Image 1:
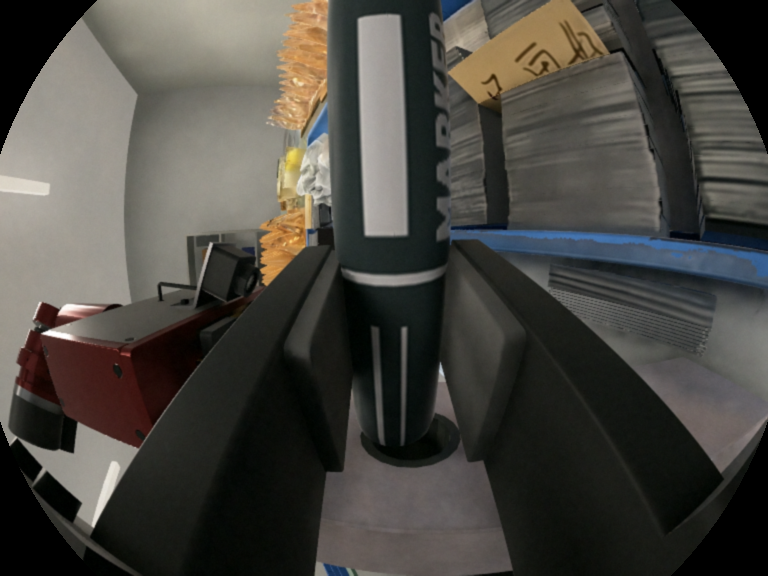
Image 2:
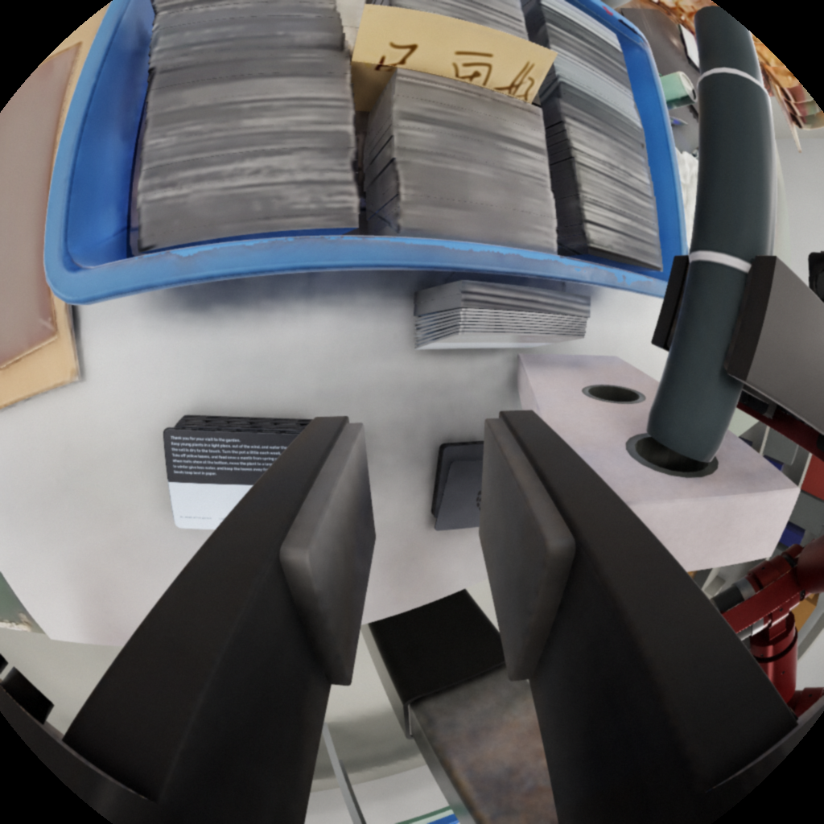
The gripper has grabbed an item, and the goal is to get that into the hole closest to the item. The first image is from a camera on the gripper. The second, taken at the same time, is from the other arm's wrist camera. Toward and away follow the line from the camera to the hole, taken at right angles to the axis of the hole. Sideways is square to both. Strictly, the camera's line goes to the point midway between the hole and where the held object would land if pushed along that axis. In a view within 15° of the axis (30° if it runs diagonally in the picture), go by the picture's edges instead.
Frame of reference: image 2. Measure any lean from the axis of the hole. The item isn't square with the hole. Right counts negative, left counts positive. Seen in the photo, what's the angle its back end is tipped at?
-11°
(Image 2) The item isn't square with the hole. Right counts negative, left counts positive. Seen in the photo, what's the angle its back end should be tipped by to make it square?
11°
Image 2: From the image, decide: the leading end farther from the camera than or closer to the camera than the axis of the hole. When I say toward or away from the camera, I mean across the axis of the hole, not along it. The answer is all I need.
closer
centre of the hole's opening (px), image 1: (410, 434)
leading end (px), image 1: (394, 418)
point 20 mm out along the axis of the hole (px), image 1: (411, 374)
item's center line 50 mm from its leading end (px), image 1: (392, 247)
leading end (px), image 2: (679, 444)
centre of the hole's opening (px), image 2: (672, 452)
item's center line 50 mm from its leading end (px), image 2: (730, 262)
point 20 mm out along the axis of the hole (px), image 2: (684, 383)
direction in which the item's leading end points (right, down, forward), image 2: [-0.19, 0.92, 0.35]
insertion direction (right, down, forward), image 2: [0.06, 0.94, 0.32]
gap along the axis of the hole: 4.7 mm
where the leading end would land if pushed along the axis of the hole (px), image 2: (675, 460)
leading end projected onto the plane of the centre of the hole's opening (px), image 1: (395, 431)
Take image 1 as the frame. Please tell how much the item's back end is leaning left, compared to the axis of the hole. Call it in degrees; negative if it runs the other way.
0
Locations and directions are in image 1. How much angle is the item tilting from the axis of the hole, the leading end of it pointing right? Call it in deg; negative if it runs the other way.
0
